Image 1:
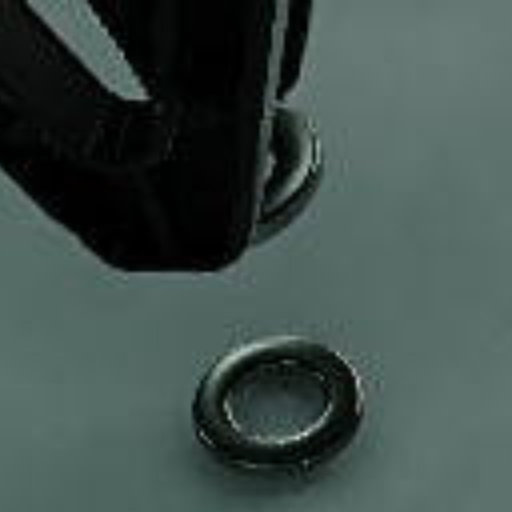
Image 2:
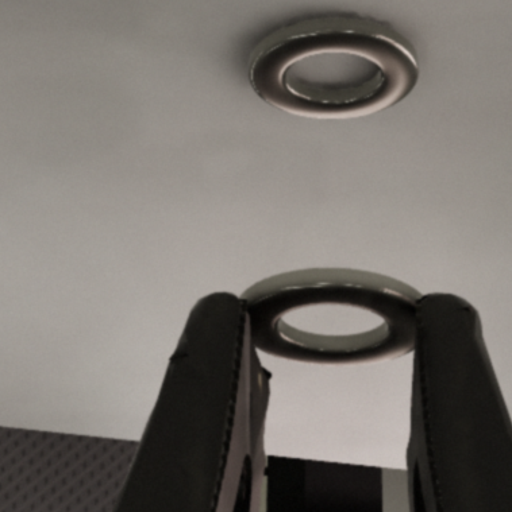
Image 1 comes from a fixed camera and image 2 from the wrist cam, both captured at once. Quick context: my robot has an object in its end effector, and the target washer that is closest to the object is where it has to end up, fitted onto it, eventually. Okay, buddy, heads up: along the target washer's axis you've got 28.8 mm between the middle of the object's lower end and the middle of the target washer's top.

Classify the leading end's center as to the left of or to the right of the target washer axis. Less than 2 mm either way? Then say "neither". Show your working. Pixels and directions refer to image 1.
Leading end at (222, 186), target washer at (276, 398)
Gap along the axis ≈ 28.8 mm
Pushed straight on, it lands at (253, 398)
Its miss has a component of 23.2 px left
Scale that way ≈ 8.81 px/mm
Offset = 23.2 / 8.81 = 2.6 mm
Final answer: Left
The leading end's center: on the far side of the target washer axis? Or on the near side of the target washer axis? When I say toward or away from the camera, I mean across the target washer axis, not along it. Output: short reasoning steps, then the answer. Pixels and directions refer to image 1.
Image 1: leading end at (222, 186), target washer at (276, 398)
Image 2: leading end at (333, 312), target washer at (333, 80)
Let g be the gap along the axis, d the offset away from image 1's camera, and s the offset to the right in image 1
s ≈ -2.6 mm
In image 1 it looks 19.9 mm out along the axis: 0.68 g + 0.74 d + 0.01 s = 19.9
In image 2 it looks 23.2 mm out along the axis: 0.86 g - 0.18 d + 0.49 s = 23.2
Solving: g = 28.6 mm, d = 0.7 mm
Final answer: Far side
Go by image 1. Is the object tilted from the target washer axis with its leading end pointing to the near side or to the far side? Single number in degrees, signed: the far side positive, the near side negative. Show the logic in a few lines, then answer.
If it were straight, the object would be seen about 51° from end-on
It's seen about 53° from end-on
Its back end leans 53 - 51 = 2° to the far side, so its leading end points to the near side
Final answer: -2
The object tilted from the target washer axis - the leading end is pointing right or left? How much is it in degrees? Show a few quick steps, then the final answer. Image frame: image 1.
Leading end at (222, 186)
10 mm back along its center line: (193, 91)
If it were straight, that would be at (207, 89)
The difference has a component of 14.7 px left
At about 11.47 px/mm, that's 14.7 / 11.47 = 1.3 mm
Its back end leans asin(1.3 / 10) = 7° that way, so its leading end points right
Final answer: 7° right
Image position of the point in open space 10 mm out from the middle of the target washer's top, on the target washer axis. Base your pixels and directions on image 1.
(268, 333)
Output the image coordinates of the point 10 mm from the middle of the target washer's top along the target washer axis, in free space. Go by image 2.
(334, 157)
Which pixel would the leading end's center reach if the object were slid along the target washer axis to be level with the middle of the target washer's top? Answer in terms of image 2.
(330, 67)
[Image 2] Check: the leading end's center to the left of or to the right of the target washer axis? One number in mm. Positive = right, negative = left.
-0.3
